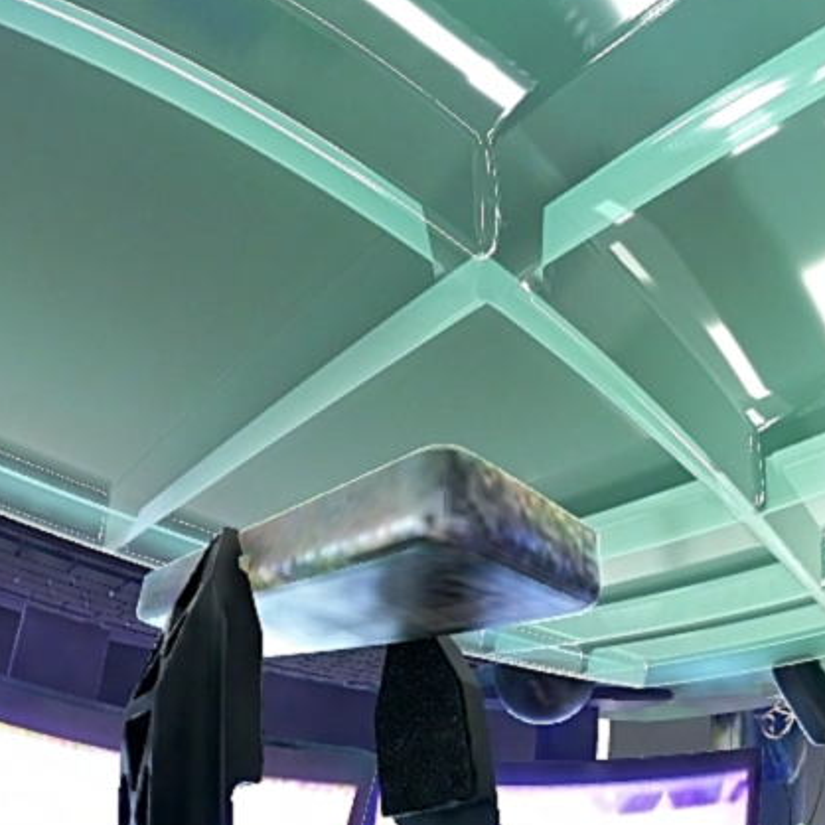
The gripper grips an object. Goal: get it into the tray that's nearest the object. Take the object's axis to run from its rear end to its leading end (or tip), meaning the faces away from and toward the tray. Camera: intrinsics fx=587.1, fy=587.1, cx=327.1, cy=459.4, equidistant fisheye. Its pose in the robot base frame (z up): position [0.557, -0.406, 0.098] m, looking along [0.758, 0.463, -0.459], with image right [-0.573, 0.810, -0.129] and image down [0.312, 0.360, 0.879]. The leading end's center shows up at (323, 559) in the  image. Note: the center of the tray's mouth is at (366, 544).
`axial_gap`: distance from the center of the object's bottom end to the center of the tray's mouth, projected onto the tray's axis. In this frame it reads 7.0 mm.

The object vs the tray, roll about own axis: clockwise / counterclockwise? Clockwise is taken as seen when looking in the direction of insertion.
clockwise

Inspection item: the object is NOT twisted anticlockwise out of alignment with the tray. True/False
True

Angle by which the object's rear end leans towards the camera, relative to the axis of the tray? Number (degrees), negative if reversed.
+1

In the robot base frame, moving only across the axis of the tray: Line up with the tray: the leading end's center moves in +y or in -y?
+y

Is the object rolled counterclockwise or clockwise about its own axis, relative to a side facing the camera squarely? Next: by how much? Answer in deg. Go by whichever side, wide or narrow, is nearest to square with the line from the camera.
clockwise, 35°

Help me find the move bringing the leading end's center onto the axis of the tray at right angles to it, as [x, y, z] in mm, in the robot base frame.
[0.0, 11.4, 0.0]

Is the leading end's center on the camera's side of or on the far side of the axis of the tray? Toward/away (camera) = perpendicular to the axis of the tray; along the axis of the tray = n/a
camera's side

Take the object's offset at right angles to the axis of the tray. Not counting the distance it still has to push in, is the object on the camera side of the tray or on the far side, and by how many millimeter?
On the camera side, 6 mm.

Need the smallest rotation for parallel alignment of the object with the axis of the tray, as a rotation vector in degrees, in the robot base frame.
[-1, 1, 0]

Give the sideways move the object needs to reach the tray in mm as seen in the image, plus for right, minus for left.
+9 mm
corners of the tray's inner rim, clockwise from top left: (115, 549), (489, 301), (737, 517), (328, 616)
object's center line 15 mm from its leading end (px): (314, 624)
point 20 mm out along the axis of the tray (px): (357, 627)
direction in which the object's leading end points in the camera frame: [0.13, -0.87, 0.48]
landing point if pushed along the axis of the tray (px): (327, 530)
